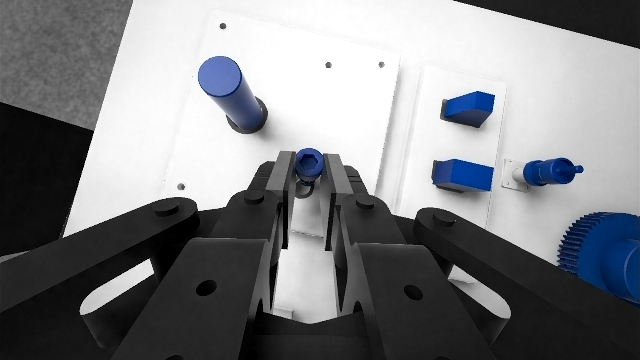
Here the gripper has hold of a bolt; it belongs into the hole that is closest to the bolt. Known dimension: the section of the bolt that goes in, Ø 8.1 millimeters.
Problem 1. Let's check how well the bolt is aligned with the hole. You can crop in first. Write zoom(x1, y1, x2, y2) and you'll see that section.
zoom(260, 130, 360, 230)
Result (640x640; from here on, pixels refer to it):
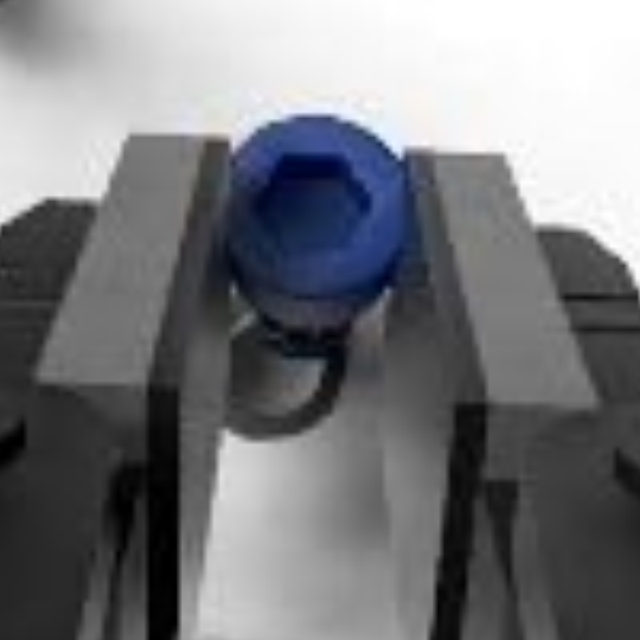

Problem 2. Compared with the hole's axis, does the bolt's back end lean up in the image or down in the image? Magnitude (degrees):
10° up

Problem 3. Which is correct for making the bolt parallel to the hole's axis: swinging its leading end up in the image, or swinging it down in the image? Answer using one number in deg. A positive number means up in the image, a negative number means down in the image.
10

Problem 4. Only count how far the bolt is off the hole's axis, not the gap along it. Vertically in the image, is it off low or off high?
High

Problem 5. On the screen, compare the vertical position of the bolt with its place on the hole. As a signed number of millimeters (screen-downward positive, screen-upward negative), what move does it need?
+3.9 mm

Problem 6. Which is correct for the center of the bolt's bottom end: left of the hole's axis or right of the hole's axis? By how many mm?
2.8 mm right

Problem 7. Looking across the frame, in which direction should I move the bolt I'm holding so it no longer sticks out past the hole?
To the left.

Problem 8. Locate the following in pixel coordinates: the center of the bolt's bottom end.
(304,314)

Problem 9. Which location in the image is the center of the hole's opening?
(270,363)

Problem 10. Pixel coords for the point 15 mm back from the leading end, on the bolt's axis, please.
(309,263)

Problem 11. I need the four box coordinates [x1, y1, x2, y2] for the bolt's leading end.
[255, 267, 354, 362]

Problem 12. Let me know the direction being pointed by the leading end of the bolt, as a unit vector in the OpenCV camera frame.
[-0.07, 0.25, 0.97]

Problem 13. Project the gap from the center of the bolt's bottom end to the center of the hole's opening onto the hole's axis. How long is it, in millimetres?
Can't tell exactly from nearly end-on: probably 0 to 12 mm. A look from the side would help.

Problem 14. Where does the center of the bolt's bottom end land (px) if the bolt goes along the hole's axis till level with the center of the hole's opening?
(304,316)
